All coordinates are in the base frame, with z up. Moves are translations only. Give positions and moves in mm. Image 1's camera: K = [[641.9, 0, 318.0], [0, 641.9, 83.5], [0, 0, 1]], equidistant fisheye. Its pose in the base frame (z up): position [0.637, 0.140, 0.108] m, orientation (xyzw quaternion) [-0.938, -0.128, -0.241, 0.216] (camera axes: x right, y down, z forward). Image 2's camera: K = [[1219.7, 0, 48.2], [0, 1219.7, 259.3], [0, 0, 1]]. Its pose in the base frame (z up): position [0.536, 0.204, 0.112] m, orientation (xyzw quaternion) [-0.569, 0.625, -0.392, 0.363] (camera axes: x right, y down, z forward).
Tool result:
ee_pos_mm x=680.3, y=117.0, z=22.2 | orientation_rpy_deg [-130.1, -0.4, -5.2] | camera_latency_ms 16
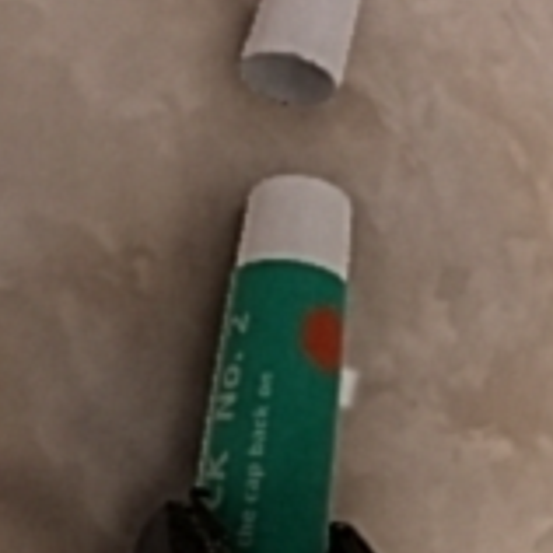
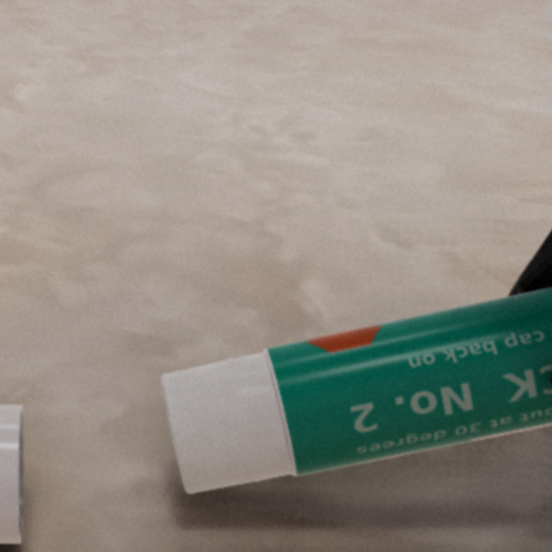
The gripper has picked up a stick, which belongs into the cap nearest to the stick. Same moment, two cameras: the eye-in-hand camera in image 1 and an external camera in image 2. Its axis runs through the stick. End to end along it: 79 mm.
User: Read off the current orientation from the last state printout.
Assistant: [-130.1, -0.4, -5.2]

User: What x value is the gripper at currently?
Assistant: 680.3 mm
